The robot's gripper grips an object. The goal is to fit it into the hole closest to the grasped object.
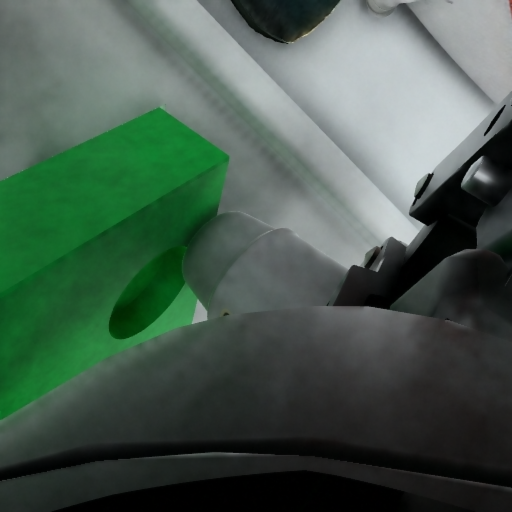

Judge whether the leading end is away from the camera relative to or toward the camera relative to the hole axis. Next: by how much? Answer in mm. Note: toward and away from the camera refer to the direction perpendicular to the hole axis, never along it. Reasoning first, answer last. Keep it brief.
Leading end at x=208, y=242, hole at x=152, y=293
Gap along the axis ≈ 2.6 mm
Pushed straight in, it lands at x=202, y=237
Its miss has a component of 3.9 px away from the camera
Scale that way ≈ 1.23 px/mm
Offset = 3.9 / 1.23 = 3.2 mm
Answer: away, 3.2 mm
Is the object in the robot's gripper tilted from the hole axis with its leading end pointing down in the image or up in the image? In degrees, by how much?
up, 2°
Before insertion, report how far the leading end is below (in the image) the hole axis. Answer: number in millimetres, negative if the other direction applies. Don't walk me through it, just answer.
-23.7
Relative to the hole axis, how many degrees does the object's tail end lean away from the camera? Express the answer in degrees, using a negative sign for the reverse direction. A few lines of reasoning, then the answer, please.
Leading end at x=208, y=242
30 mm back along its center line: x=276, y=299
If it were straight, that would be at x=281, y=297
The difference has a component of 2.1 px toward the camera
At about 0.79 px/mm, that's 2.1 / 0.79 = 2.7 mm
Its tail end leans asin(2.7 / 30) = 5° that way, so its leading end points away from the camera
Answer: -5
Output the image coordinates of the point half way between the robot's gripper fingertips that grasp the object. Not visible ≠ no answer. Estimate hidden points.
x=348, y=352
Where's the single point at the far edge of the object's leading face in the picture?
x=220, y=254
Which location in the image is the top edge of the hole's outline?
x=189, y=248
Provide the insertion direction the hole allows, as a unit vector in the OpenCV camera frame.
[-0.76, -0.57, 0.30]
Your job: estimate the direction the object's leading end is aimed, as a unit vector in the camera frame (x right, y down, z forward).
[-0.72, -0.58, 0.39]
